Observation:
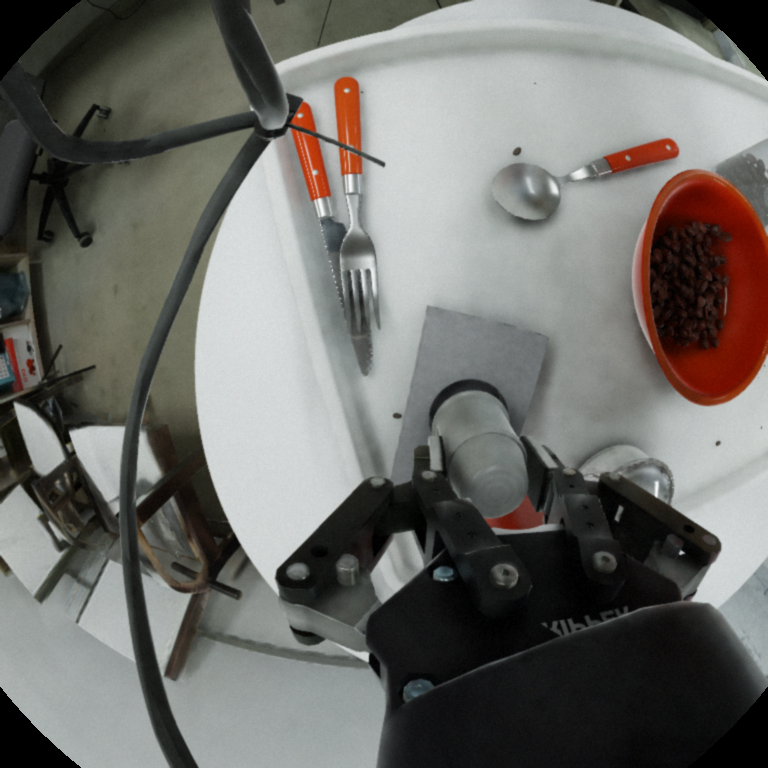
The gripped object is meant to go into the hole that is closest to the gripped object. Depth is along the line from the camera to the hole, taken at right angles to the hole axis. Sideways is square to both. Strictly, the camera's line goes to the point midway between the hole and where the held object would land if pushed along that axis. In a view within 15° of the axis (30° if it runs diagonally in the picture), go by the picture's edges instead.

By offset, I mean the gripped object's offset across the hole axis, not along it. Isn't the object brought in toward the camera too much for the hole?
No
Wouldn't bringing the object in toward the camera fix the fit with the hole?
Yes
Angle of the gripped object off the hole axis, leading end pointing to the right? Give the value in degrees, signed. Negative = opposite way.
-2
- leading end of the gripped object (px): (470, 427)
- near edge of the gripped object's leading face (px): (458, 392)
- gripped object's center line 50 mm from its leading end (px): (486, 468)
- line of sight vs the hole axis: 23 degrees
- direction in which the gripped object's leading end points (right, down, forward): [0.09, -0.25, 0.96]
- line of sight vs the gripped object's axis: 24 degrees
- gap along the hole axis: 3.2 mm
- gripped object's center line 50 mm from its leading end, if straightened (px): (484, 470)
